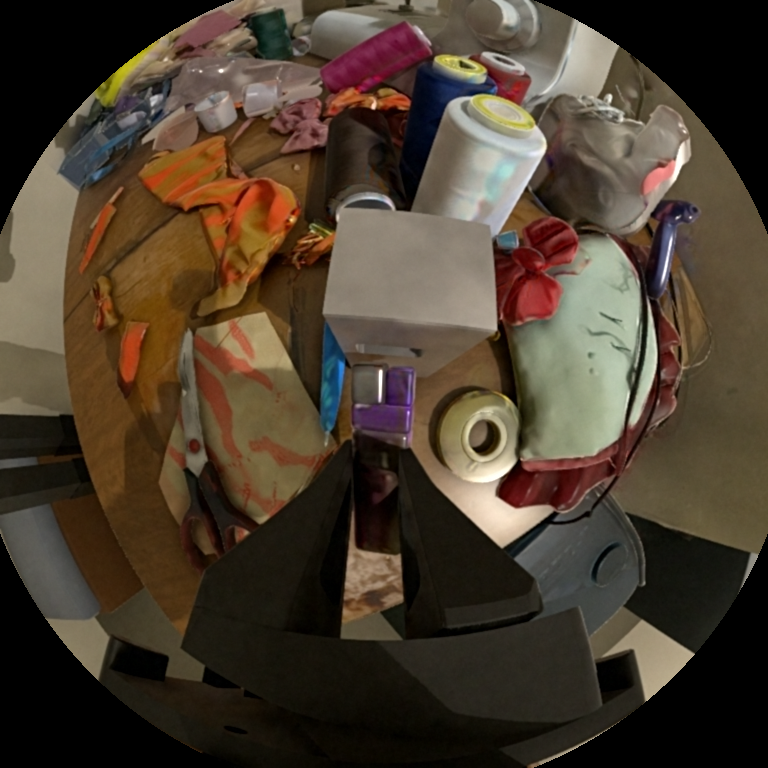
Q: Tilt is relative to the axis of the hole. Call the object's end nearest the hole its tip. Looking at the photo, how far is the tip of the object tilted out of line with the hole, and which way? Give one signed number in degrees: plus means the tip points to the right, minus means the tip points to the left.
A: -3°

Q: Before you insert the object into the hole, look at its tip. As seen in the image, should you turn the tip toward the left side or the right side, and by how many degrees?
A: The right side, 3 degrees

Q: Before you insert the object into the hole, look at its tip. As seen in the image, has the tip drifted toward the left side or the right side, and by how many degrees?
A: The left side, 3 degrees

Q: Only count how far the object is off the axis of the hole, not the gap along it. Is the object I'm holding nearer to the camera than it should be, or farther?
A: It's nearer than it should be.

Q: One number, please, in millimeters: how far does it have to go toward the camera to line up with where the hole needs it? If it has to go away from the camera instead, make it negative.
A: -5.5 mm

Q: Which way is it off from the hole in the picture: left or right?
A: Left

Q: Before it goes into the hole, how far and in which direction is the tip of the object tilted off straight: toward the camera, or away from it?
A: 15° toward the camera

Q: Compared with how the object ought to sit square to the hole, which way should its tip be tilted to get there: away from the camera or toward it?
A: Away from the camera

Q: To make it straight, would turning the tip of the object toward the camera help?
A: No
